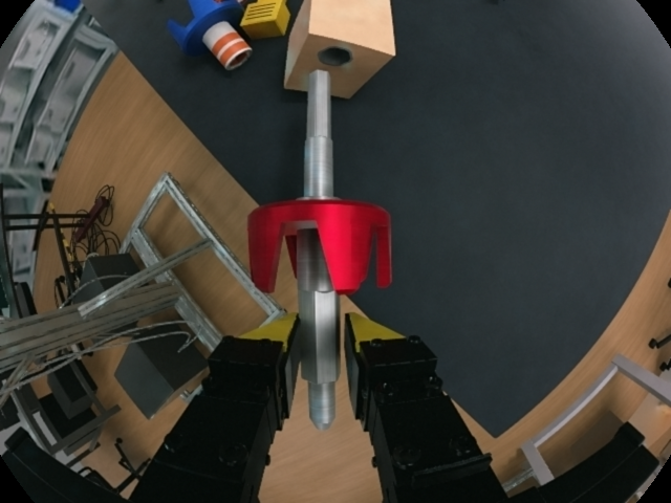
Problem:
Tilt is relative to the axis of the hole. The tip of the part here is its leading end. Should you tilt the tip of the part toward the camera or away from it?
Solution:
toward
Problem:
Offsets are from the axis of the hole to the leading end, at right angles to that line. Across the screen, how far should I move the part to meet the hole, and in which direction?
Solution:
7.3 mm to the right
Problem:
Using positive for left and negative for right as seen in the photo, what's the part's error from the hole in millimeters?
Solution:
+7.3 mm
